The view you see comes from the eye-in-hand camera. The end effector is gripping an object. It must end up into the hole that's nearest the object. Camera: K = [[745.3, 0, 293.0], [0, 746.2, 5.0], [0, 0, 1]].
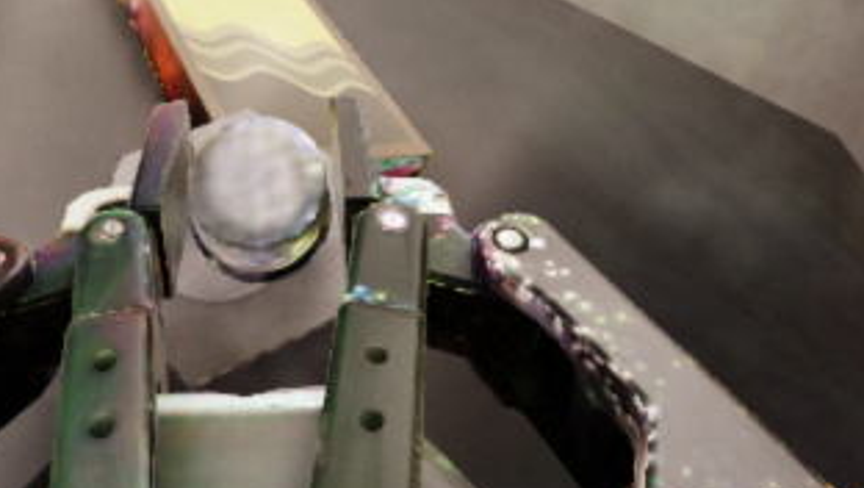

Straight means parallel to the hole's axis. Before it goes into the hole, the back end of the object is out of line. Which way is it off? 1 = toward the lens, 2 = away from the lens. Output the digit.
1
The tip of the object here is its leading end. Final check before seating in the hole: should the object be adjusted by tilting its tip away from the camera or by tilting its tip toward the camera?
It should be adjusted by tilting its tip 8° toward the camera.
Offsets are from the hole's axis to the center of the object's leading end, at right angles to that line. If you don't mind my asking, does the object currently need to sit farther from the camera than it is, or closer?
farther
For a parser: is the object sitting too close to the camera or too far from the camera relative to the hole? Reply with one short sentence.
It is too close to the camera.
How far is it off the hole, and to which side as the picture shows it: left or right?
9 mm to the right
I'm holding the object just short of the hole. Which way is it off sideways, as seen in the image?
Right.
